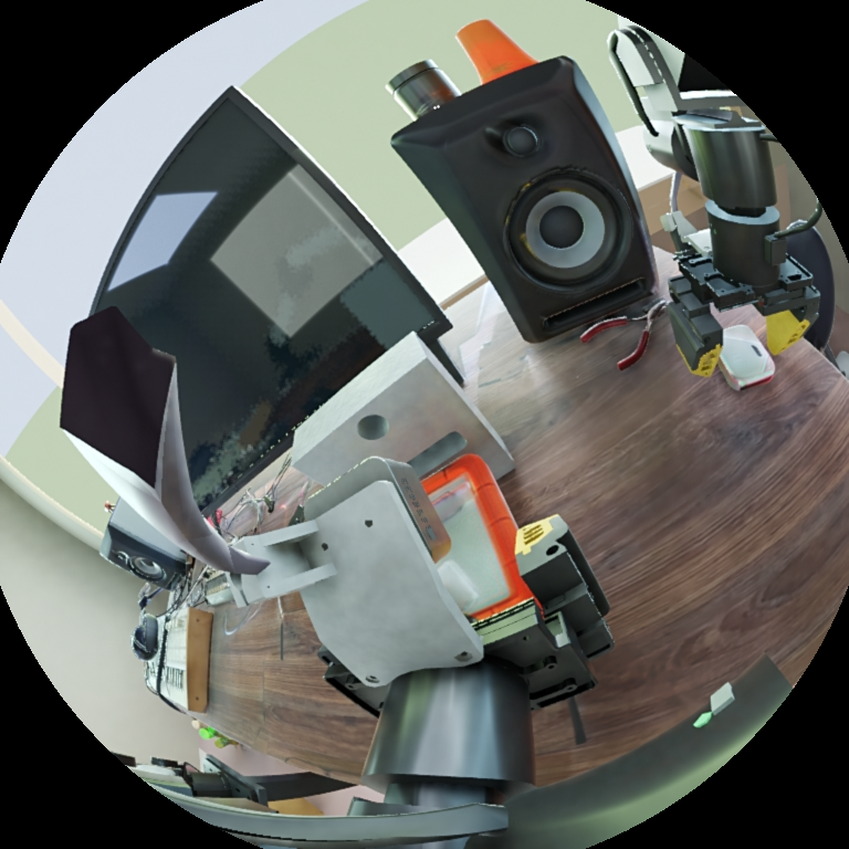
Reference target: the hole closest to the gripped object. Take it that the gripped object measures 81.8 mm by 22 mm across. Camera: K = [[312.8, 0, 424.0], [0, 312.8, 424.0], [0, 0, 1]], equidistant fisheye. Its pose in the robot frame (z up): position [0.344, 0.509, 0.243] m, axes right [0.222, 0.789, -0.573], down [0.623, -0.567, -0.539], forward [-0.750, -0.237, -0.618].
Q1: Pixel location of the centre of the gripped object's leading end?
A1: (435, 479)
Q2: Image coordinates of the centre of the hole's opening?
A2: (420, 465)
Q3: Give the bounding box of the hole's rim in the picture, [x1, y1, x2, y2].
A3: [372, 428, 469, 496]
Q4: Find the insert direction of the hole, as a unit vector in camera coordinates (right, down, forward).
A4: [-0.22, -0.62, 0.75]
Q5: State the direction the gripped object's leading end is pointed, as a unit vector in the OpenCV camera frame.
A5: [-0.22, -0.63, 0.75]
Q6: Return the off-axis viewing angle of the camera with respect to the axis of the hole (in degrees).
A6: 48
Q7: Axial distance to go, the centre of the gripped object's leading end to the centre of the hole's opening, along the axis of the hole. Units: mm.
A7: 14.2 mm
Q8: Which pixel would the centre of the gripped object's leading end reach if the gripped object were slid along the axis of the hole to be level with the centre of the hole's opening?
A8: (431, 466)
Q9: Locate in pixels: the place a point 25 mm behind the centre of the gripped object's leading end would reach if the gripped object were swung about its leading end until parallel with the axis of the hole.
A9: (444, 505)
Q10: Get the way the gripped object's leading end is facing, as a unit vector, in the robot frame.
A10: [-1.00, 0.00, 0.00]
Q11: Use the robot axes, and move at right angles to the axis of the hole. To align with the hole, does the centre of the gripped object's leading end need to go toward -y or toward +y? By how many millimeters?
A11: 5.1 mm -y
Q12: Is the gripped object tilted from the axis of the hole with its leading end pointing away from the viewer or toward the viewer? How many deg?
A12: 0 degrees
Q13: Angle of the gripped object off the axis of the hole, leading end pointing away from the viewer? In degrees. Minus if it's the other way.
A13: 0
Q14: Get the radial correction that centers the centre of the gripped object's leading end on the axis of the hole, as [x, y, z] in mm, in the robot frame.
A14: [0.0, -5.1, 8.4]
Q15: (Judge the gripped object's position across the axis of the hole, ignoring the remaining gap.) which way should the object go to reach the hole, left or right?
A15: left
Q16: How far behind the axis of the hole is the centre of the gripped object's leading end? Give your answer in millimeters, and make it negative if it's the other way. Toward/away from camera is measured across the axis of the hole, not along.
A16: 5.6
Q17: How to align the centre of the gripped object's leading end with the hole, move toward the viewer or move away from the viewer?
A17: toward
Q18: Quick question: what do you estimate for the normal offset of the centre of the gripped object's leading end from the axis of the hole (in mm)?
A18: 9.9
